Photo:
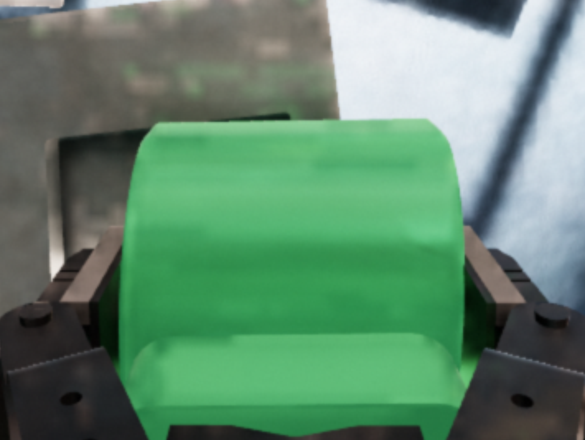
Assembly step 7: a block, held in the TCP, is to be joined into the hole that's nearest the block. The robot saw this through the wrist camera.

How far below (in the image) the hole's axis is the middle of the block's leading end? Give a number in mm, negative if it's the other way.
-4

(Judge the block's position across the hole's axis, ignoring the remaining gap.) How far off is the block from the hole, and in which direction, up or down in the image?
4 mm up

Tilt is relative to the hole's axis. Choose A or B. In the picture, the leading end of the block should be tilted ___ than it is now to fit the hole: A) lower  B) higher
A

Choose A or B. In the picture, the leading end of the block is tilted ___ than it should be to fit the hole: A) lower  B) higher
B

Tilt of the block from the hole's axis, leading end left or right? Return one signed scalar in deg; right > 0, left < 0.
-1

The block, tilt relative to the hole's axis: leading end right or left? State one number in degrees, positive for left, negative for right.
+1

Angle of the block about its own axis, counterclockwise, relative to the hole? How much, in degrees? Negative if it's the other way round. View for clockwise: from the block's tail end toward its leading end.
-5

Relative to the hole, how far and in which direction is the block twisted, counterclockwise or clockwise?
It's twisted 5° clockwise.

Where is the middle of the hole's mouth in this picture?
(173, 246)

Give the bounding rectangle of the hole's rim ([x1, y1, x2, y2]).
[33, 112, 317, 381]

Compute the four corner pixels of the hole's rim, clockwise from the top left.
(33, 140), (289, 112), (317, 355), (56, 381)

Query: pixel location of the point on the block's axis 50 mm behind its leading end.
(291, 367)

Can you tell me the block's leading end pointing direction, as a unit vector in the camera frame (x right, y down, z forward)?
[0.01, -0.11, 0.99]

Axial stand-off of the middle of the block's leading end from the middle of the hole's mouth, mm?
14 mm

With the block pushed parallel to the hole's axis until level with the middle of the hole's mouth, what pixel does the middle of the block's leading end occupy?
(288, 233)
